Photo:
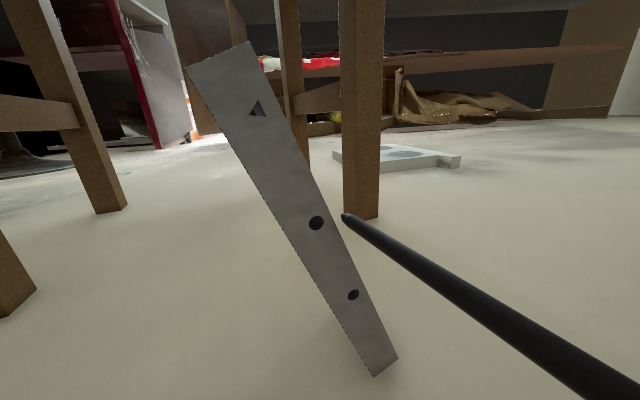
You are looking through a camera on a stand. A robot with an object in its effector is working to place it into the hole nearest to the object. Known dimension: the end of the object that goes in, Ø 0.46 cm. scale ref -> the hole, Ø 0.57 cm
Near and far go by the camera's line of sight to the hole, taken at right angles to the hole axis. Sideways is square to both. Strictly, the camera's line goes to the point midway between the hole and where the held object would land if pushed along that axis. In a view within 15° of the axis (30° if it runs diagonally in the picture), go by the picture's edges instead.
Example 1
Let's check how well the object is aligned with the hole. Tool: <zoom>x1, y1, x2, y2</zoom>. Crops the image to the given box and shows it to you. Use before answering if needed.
<zoom>280, 170, 380, 270</zoom>
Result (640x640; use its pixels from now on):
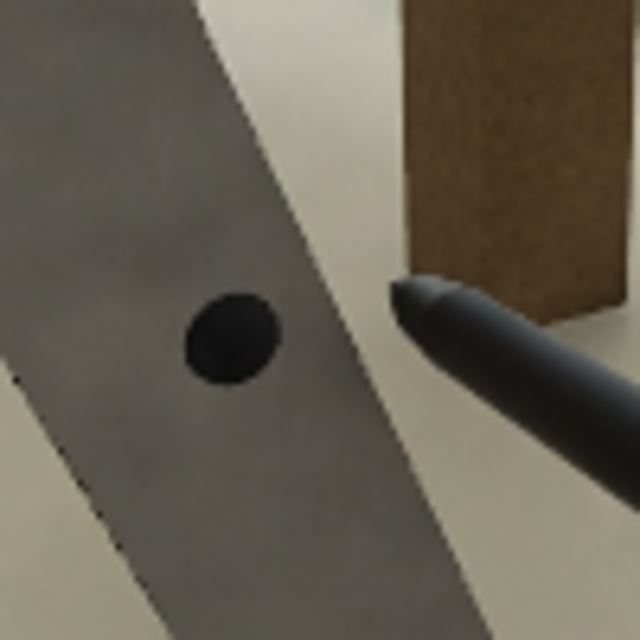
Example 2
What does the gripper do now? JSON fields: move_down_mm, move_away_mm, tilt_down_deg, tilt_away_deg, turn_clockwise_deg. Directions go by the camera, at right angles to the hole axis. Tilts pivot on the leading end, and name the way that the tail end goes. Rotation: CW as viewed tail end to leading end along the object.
{"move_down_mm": 8.6, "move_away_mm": -4.9, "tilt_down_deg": 3, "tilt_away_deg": 3, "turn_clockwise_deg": 0}
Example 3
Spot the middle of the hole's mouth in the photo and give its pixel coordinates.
(232, 340)
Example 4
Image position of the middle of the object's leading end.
(398, 290)
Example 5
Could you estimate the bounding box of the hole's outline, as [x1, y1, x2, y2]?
[183, 292, 280, 386]
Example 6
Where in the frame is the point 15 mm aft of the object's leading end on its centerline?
(538, 382)
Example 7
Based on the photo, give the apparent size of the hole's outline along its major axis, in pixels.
102 px
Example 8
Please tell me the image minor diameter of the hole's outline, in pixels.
87 px
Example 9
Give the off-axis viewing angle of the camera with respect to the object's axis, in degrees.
31.6°
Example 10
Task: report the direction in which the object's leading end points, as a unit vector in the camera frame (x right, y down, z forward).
[-0.35, -0.23, 0.91]
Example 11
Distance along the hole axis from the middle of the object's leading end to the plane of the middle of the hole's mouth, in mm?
1.0 mm
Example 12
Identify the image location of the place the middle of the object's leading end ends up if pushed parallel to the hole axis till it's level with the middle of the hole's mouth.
(391, 283)
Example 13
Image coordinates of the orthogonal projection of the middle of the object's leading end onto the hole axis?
(238, 347)
